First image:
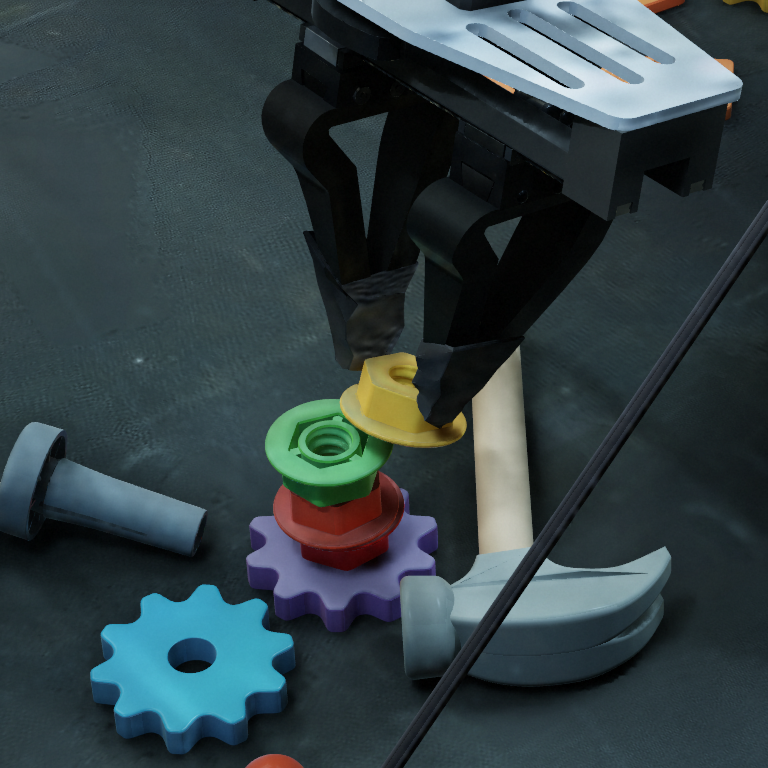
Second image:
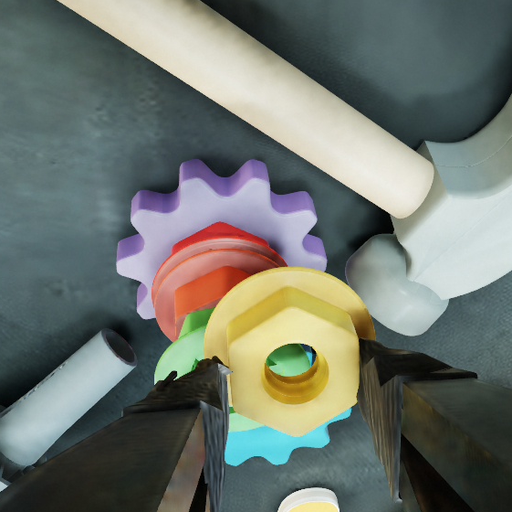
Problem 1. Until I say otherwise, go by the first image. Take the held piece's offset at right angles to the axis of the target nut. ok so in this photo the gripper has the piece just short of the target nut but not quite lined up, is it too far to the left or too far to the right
too far to the right
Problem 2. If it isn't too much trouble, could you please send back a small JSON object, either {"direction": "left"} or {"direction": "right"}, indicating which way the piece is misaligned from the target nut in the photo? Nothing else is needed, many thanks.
{"direction": "right"}
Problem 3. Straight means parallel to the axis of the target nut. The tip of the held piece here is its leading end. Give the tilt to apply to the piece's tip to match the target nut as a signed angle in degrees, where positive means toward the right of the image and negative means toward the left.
+14°
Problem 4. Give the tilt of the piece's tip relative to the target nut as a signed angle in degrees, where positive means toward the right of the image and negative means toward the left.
-14°
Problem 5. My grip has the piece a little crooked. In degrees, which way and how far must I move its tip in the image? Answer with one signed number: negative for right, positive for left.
-14°
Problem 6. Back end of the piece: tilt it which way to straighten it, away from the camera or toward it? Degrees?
Toward the camera, 13°
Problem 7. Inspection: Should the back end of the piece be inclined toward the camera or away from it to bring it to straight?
The back end should be inclined 13° toward the camera.
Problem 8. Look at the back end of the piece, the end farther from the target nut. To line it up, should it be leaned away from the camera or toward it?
Toward it
